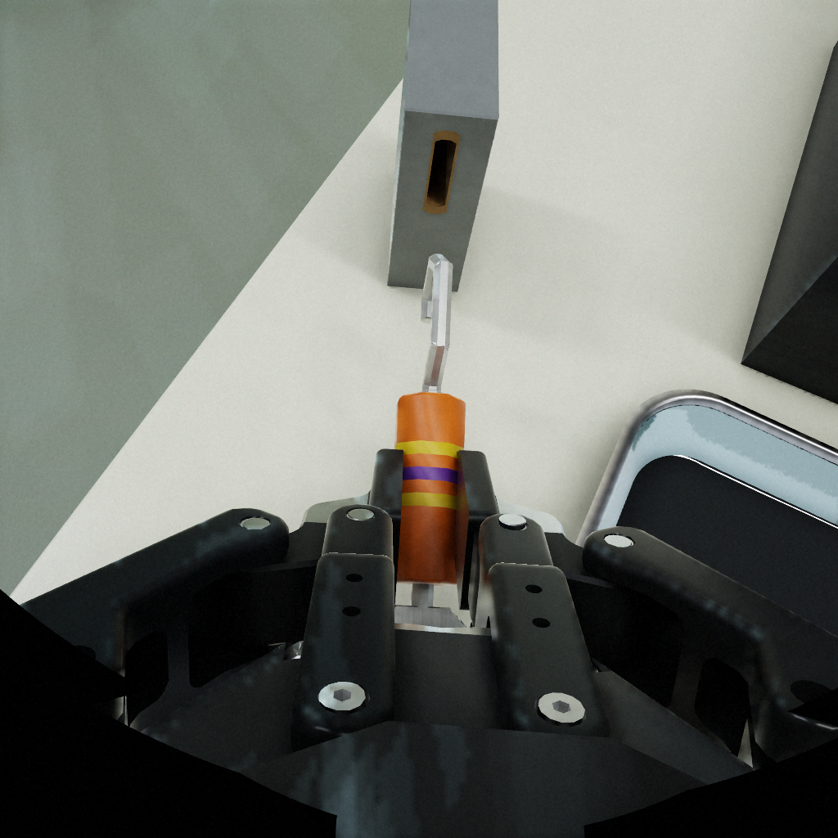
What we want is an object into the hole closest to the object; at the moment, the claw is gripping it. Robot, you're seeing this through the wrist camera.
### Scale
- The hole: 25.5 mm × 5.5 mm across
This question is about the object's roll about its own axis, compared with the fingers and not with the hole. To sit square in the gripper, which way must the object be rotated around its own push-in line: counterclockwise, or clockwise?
It must be rotated counterclockwise, by 6 degrees.

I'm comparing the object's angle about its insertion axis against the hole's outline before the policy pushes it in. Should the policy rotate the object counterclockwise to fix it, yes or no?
Yes.

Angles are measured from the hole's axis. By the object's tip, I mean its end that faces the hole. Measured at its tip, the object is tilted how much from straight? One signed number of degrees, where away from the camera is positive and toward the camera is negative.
-12°
